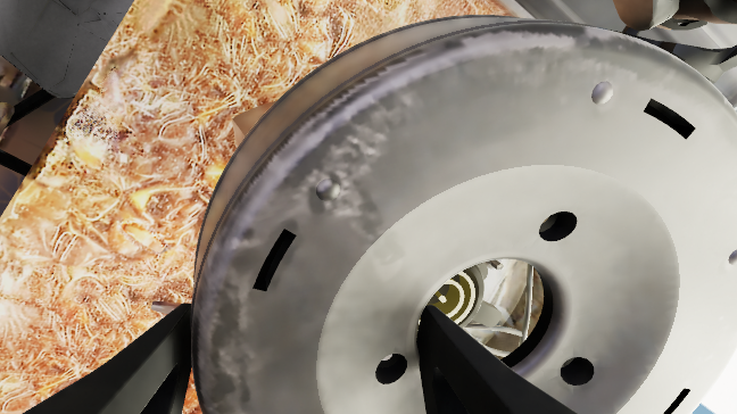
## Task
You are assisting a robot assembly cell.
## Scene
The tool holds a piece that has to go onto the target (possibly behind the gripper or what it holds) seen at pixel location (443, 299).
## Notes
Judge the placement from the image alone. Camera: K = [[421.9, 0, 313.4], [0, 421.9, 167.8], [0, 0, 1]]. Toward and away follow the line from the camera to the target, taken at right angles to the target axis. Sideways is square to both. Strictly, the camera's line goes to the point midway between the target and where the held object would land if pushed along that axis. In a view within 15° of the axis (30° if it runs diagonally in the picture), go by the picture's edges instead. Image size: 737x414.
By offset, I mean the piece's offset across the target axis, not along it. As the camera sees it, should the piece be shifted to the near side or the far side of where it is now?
the far side

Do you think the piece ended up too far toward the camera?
Yes

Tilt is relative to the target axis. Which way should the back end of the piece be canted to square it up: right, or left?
It should be canted right.

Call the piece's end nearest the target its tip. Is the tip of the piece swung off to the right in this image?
Yes.

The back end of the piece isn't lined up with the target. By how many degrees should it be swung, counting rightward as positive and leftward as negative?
+5°
